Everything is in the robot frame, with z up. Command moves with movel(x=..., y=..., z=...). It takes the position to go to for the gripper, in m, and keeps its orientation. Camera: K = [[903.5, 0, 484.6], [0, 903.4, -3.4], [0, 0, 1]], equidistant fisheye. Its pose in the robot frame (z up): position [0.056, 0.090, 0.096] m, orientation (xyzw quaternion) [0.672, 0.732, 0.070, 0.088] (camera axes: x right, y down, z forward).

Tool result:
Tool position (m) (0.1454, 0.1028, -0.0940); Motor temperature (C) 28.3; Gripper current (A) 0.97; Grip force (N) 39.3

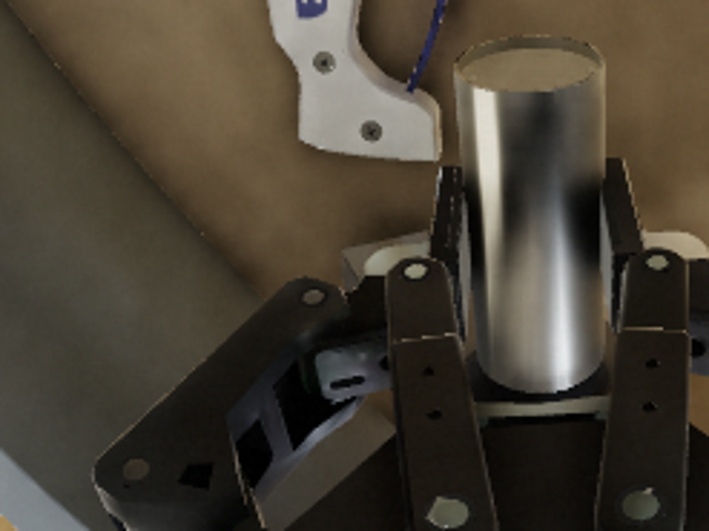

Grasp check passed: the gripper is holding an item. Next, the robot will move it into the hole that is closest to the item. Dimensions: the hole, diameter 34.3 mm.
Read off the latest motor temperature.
28.3 C
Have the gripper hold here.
movel(x=0.1454, y=0.1028, z=-0.0940)
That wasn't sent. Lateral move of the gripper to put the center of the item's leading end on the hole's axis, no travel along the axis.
movel(x=0.1458, y=0.1003, z=-0.0958)
